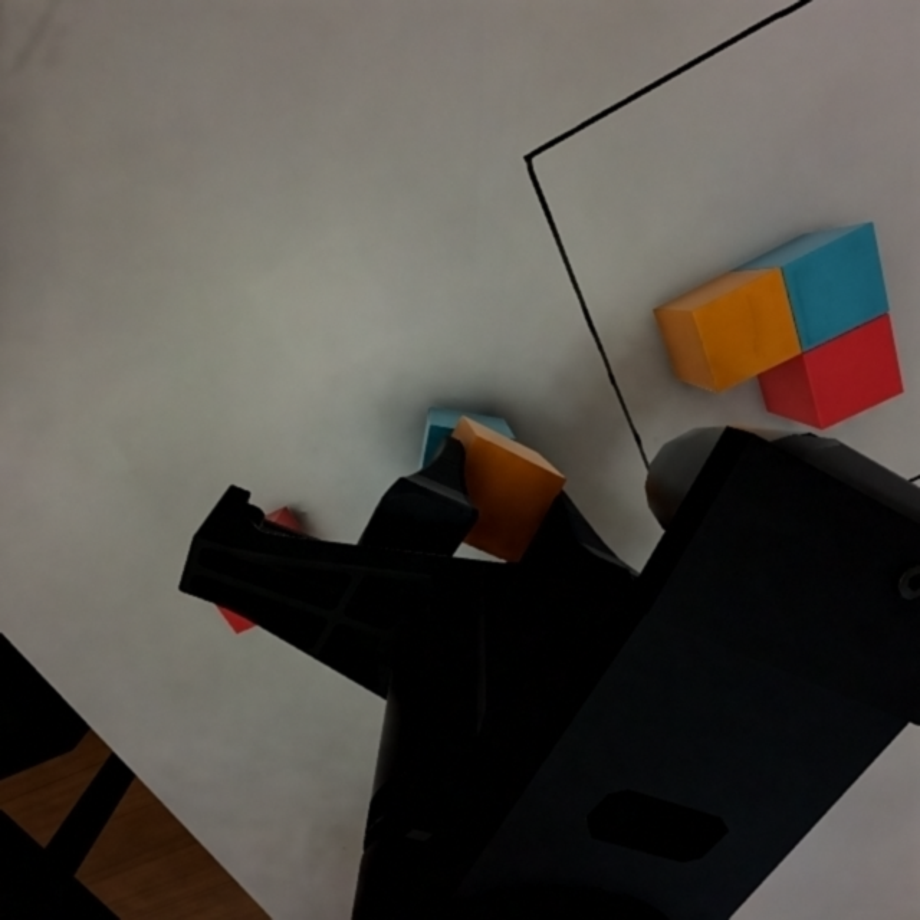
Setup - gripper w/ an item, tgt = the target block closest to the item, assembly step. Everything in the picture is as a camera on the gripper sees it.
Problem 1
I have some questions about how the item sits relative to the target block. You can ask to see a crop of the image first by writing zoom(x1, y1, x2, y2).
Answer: zoom(370, 310, 620, 560)
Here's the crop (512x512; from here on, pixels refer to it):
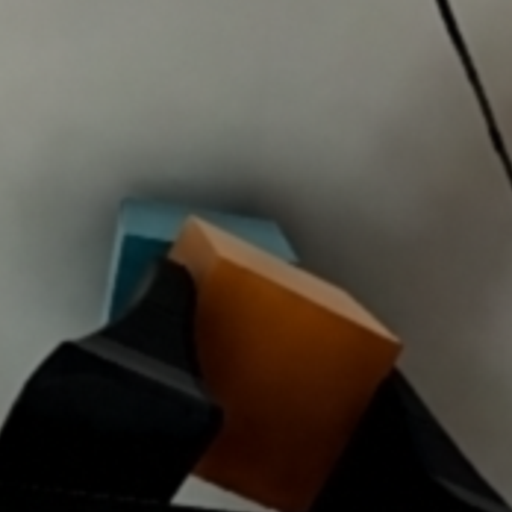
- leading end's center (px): (227, 331)
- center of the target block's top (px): (195, 333)
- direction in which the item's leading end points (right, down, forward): [-0.12, -0.27, 0.96]
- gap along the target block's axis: 3.1 mm
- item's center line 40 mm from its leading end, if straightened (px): (248, 404)
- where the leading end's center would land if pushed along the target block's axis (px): (225, 327)
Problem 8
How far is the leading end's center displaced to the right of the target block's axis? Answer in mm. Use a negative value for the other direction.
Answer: 6.9
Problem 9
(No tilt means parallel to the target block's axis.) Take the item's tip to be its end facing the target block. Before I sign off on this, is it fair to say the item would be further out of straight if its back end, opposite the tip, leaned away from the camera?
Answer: No
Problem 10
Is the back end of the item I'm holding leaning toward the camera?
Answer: Yes.
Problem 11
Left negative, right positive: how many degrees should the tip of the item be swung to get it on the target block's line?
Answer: 4°
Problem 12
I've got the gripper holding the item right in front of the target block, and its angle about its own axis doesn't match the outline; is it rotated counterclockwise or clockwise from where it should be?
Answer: It's rotated 17° clockwise from where it should be.
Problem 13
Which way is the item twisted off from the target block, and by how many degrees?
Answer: Clockwise, 17°
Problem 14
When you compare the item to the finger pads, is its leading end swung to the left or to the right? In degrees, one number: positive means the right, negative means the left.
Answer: 0
